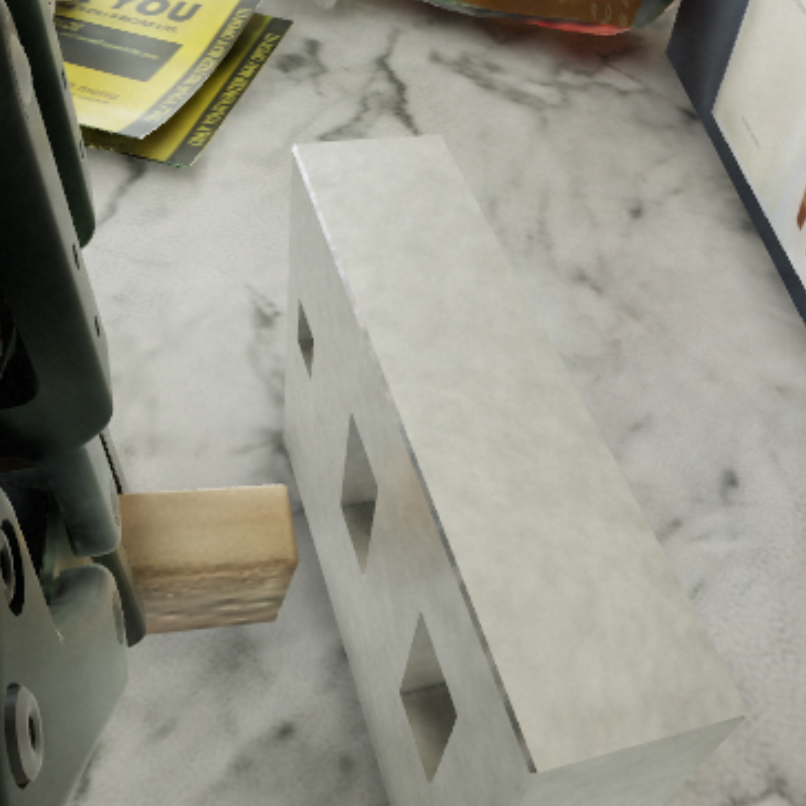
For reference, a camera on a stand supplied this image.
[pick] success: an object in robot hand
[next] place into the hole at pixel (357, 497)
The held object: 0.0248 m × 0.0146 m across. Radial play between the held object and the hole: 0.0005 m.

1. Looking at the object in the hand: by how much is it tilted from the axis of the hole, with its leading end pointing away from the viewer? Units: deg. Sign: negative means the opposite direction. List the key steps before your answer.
If it were straight, the object would be seen about 82° from end-on
It's seen about 79° from end-on
Its tail end leans 82 - 79 = 3° toward the viewer, so its leading end points away from the viewer
Answer: 3

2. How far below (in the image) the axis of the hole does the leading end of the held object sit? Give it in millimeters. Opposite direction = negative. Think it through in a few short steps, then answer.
Leading end at [282, 555], hole at [357, 497]
Gap along the axis ≈ 11.6 mm
Pushed straight in, it lands at [348, 542]
Its miss has a component of 42.6 px toward the bottom of the picture
Scale that way ≈ 5.99 px/mm
Offset = 42.6 / 5.99 = 7.1 mm
Answer: 7.1

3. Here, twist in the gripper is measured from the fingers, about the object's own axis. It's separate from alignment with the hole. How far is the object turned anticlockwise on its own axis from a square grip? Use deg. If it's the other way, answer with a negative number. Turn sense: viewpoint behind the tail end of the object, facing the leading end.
-4

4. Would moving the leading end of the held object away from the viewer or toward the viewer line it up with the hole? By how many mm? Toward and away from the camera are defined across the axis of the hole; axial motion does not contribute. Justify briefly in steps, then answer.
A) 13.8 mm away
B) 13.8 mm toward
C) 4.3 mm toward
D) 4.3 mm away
Leading end at [282, 555], hole at [357, 497]
Gap along the axis ≈ 11.6 mm
Pushed straight in, it lands at [348, 542]
Its miss has a component of 17.1 px away from the viewer
Scale that way ≈ 1.24 px/mm
Offset = 17.1 / 1.24 = 13.8 mm
Answer: B

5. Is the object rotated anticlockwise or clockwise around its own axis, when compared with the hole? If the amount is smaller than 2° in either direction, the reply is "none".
Clockwise

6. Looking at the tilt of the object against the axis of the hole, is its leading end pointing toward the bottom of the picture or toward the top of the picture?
Down

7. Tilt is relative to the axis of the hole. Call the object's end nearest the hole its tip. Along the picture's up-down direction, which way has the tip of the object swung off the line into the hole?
Downward
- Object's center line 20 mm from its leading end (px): [161, 565]
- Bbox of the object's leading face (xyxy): [266, 481, 301, 623]
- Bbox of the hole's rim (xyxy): [340, 409, 378, 579]
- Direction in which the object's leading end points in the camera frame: [0.94, -0.04, 0.35]
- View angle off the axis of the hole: 78°
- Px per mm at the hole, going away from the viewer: 1.4
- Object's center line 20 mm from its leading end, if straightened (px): [162, 578]
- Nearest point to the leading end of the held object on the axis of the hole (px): [286, 510]
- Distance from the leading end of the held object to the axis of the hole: 15.6 mm
